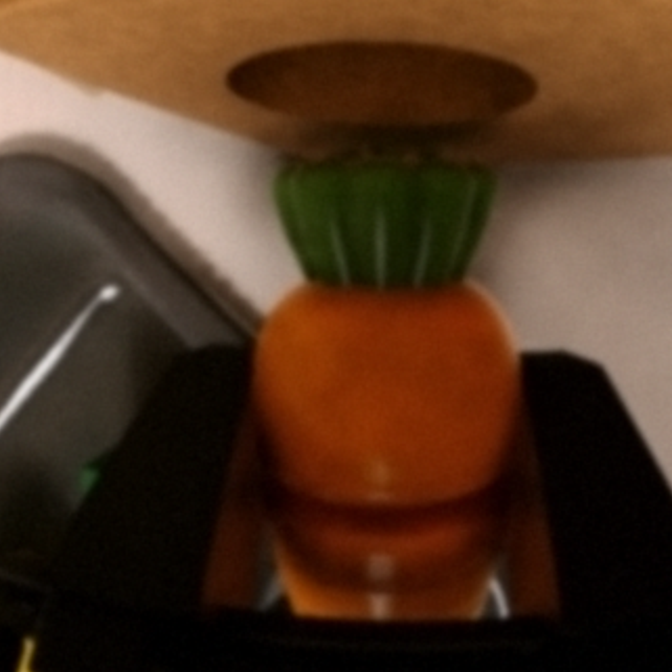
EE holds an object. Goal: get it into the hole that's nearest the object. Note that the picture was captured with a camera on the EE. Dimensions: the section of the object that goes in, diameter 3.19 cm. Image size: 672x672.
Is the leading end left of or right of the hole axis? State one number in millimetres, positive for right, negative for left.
+0.6

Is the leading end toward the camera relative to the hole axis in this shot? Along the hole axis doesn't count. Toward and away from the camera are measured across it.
No

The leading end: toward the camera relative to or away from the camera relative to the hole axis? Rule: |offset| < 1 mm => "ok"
Away

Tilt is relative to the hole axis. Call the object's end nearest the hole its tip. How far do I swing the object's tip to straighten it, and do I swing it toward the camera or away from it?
4°, away from the camera

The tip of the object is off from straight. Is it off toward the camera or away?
toward

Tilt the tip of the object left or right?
Right

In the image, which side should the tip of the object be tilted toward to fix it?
Right
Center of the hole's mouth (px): (381, 93)
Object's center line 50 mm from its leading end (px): (387, 484)
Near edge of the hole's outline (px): (382, 41)
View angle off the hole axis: 75°
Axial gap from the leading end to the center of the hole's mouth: 2.0 mm
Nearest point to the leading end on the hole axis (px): (381, 111)
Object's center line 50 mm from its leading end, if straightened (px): (376, 494)
